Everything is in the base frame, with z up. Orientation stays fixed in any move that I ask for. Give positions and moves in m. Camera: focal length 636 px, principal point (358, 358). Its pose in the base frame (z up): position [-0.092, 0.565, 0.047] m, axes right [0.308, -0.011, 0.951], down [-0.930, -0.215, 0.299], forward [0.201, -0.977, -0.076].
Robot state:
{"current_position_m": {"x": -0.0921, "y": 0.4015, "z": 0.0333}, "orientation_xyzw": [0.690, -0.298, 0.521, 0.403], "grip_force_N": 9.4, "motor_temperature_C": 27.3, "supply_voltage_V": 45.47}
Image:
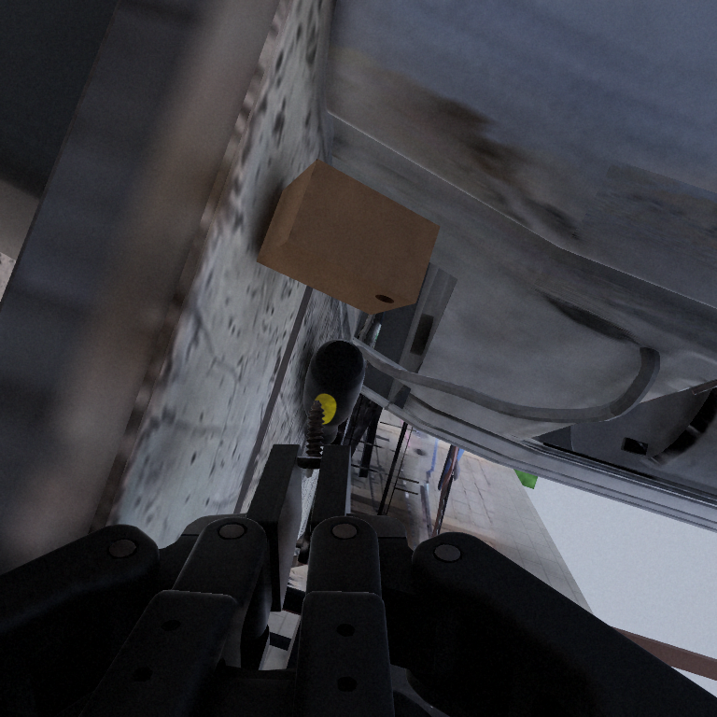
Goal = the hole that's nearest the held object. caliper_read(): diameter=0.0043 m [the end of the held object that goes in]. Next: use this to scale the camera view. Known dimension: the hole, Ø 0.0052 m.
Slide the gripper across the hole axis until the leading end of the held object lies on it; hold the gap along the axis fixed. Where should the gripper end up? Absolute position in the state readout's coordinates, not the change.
{"x": -0.0921, "y": 0.3984, "z": 0.0412}

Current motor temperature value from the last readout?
27.3 C
